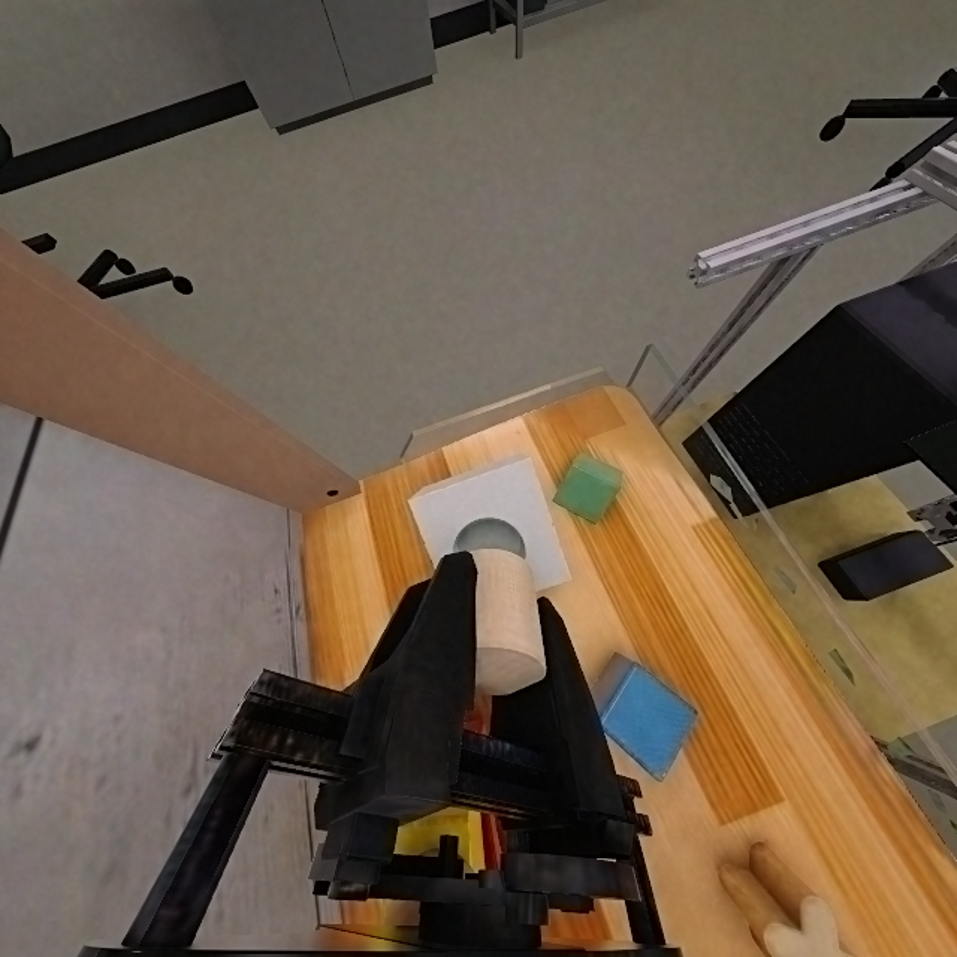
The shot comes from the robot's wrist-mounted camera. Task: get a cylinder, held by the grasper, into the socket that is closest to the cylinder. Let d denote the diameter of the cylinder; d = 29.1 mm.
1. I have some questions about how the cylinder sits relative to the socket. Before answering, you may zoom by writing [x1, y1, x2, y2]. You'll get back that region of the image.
[360, 450, 620, 710]
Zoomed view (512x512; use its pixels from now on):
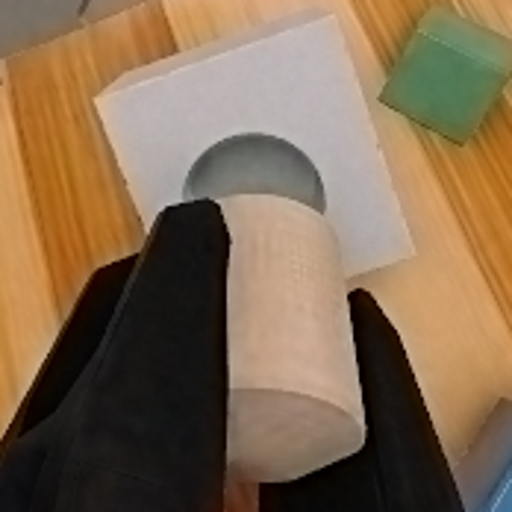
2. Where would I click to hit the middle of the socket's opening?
(253, 203)
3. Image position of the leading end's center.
(254, 248)
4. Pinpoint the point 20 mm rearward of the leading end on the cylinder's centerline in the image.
(255, 364)
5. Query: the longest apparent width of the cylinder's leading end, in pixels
168
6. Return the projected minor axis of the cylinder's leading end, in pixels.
106
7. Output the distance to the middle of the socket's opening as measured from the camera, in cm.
12.6 cm
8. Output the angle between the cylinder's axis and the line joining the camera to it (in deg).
53.4
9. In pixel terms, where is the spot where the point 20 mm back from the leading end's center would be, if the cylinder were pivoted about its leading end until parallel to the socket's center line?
(257, 313)
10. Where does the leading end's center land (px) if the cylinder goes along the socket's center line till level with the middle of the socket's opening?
(252, 204)
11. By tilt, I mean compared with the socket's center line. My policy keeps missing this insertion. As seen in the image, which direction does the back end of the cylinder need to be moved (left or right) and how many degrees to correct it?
Right, 1.9 degrees
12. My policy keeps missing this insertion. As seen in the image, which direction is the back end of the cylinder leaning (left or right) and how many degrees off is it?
Left, 1.9 degrees
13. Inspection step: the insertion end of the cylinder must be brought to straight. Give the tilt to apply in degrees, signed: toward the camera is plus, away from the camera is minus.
-27.7°
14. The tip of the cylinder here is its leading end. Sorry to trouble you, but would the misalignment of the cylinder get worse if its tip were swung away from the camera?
No
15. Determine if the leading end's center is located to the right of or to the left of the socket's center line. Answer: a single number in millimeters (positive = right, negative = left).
0
